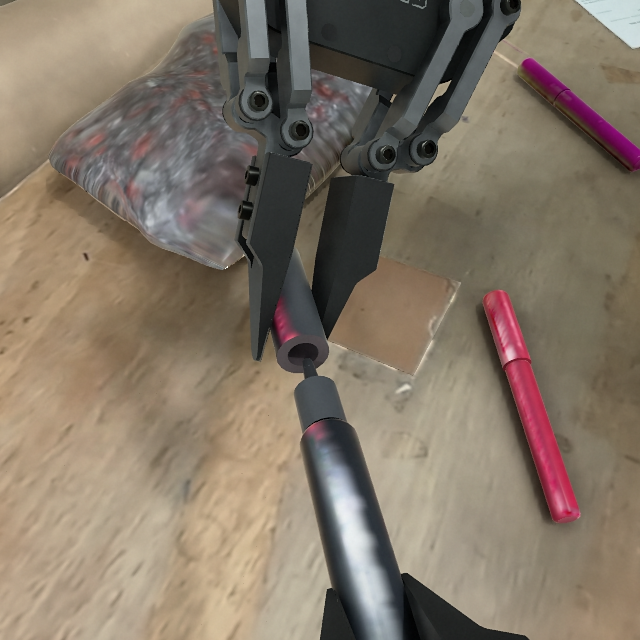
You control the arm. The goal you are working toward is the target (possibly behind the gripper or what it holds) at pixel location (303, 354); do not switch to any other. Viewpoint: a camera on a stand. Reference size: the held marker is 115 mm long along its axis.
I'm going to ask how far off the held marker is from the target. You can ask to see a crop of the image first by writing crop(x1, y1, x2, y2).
crop(230, 320, 370, 460)
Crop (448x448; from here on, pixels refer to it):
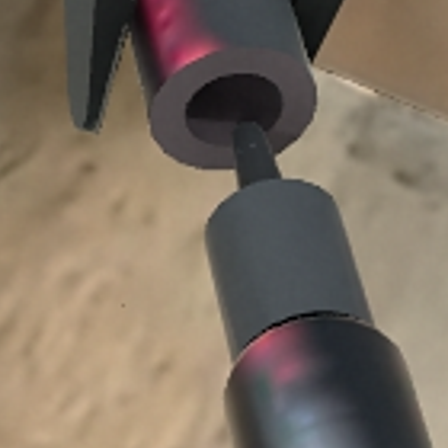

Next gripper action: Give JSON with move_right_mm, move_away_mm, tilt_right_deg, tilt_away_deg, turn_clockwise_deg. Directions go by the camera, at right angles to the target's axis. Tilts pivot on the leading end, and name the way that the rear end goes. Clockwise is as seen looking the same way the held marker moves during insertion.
{"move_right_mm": -0.5, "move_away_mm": 0.1, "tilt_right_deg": 0, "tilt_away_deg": 3, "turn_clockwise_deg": 0}
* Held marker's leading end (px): [246, 132]
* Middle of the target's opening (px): [234, 110]
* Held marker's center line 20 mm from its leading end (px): [290, 295]
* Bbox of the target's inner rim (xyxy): [184, 73, 283, 146]
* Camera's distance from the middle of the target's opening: 18.5 cm
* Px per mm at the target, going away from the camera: 7.8
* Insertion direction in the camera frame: [-0.21, -0.65, 0.73]
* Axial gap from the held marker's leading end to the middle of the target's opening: 3.1 mm
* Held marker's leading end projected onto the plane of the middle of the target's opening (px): [239, 108]
